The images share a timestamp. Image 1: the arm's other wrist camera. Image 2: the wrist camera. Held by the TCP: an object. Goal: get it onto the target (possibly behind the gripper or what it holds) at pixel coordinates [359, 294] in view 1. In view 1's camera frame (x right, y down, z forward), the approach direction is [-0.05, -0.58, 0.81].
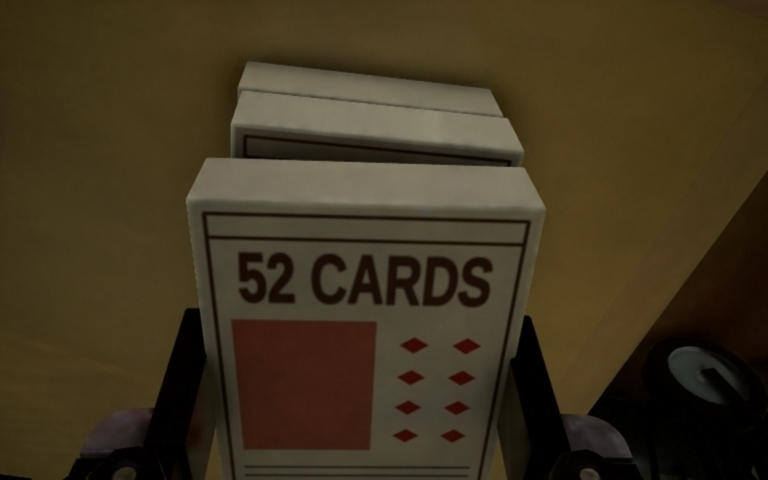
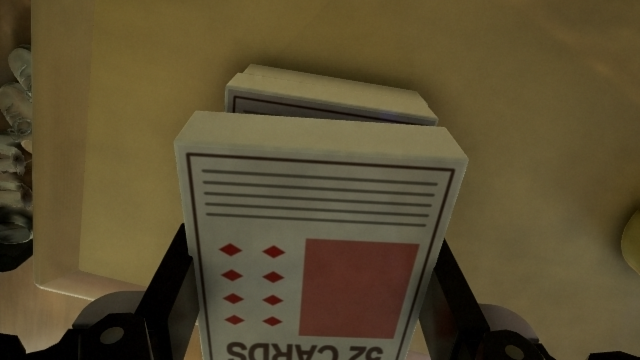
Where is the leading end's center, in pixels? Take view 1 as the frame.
(361, 332)
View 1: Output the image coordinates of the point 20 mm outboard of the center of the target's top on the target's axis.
(361, 350)
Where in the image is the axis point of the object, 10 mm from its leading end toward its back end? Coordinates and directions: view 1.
(361, 361)
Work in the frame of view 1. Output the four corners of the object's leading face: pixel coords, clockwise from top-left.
(205, 156), (525, 166), (472, 459), (237, 457)
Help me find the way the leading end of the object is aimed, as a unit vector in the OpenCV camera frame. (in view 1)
[-0.03, -0.52, 0.85]
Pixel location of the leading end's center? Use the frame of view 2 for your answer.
(311, 250)
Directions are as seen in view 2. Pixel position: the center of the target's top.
(312, 226)
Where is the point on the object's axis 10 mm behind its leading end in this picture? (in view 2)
(311, 272)
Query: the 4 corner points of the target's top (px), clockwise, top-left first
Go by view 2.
(223, 83), (441, 117), (374, 326), (214, 308)
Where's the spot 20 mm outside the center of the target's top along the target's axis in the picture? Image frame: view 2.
(311, 263)
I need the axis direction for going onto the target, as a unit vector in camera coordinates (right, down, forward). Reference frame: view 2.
[0.00, -0.46, 0.89]
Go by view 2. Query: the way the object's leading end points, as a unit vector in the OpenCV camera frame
[-0.02, -0.52, 0.85]
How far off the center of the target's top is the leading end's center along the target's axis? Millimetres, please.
14 mm
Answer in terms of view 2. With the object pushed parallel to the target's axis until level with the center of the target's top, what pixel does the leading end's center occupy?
(312, 225)
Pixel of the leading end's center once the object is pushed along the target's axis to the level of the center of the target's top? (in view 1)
(359, 295)
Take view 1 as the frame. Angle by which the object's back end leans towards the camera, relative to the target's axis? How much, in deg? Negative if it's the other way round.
+4.0
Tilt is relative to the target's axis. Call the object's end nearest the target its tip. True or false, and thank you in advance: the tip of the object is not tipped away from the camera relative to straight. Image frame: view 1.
False
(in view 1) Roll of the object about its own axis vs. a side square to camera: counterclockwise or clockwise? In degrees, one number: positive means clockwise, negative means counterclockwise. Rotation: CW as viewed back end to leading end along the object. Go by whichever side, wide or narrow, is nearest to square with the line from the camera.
+1.9
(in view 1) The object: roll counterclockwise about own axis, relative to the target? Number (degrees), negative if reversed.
+4.6
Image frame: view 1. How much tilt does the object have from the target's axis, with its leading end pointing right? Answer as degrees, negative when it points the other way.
+1.1
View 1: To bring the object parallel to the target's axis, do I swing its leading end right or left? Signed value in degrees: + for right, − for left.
-1.1
